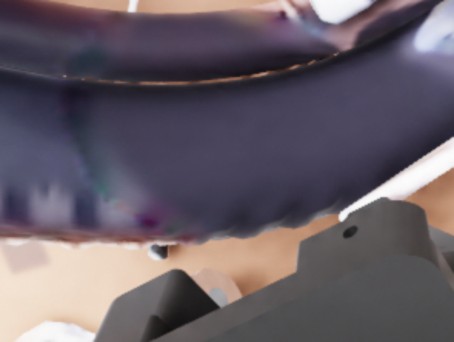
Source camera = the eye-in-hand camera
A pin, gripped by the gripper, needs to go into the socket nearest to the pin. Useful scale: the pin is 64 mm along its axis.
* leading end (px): (344, 223)
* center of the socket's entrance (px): (218, 298)
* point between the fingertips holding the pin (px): (369, 209)
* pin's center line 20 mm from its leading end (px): (392, 191)
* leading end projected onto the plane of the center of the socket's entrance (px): (213, 301)
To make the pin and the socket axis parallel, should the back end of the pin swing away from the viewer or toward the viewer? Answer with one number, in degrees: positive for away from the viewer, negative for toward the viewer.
-4
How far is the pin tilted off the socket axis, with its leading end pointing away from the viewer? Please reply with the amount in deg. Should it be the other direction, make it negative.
-4
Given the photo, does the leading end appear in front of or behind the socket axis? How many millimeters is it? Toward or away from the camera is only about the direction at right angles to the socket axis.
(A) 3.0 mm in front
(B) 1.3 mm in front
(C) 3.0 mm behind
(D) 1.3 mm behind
A
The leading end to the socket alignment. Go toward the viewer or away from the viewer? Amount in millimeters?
away, 3.0 mm
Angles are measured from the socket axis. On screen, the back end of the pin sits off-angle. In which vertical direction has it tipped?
Up
